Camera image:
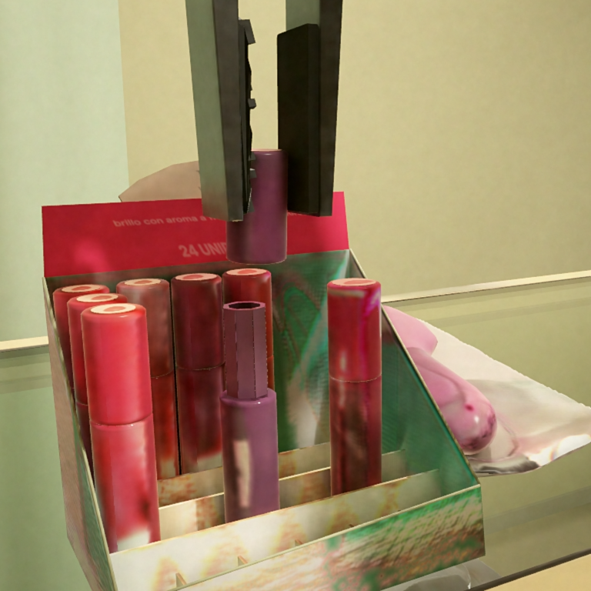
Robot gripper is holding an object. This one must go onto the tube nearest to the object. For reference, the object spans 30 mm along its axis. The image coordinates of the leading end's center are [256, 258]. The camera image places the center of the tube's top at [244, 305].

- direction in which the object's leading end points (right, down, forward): [-0.02, 0.97, 0.25]
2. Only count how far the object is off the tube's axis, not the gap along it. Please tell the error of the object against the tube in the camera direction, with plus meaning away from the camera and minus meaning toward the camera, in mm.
-5 mm
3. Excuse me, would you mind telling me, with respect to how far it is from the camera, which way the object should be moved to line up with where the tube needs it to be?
Farther from the camera
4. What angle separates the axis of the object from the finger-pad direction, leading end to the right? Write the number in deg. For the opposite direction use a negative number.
0
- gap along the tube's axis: 14 mm
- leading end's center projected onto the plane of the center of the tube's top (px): [257, 308]
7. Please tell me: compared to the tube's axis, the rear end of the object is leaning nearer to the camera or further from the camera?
nearer
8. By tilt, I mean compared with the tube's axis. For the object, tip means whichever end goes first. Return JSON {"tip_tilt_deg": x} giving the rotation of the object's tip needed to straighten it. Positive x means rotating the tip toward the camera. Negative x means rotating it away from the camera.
{"tip_tilt_deg": 4}
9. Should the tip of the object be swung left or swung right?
It should be swung right.
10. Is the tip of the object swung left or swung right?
It's swung left.
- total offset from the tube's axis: 6 mm
